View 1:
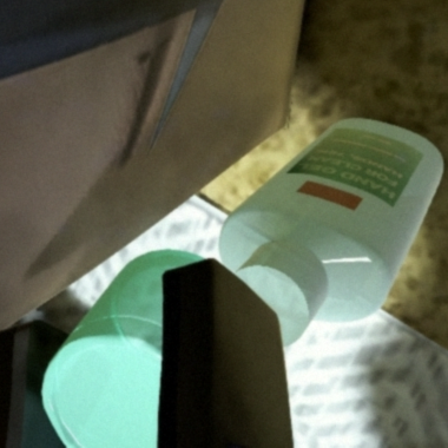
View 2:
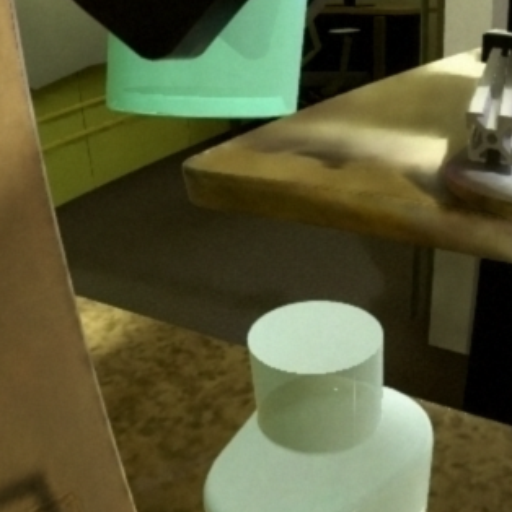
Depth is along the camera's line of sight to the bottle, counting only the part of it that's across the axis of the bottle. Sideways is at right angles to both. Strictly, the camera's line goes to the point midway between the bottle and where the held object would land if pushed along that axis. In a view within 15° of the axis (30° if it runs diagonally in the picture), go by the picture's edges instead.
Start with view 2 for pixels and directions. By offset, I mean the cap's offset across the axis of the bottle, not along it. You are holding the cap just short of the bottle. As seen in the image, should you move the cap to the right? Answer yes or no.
Yes
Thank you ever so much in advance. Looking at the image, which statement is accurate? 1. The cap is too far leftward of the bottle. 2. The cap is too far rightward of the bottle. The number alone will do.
1
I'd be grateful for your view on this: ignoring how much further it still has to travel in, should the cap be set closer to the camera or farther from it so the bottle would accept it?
closer
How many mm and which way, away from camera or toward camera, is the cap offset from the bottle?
6.3 mm away from the camera.
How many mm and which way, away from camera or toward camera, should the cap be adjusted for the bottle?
6.3 mm toward the camera.
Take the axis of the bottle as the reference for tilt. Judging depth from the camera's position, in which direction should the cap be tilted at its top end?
Toward the camera's position
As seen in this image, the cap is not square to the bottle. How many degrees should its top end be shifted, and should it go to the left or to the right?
8 degrees, to the left
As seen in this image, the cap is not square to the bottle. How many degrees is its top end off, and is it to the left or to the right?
8 degrees, to the right
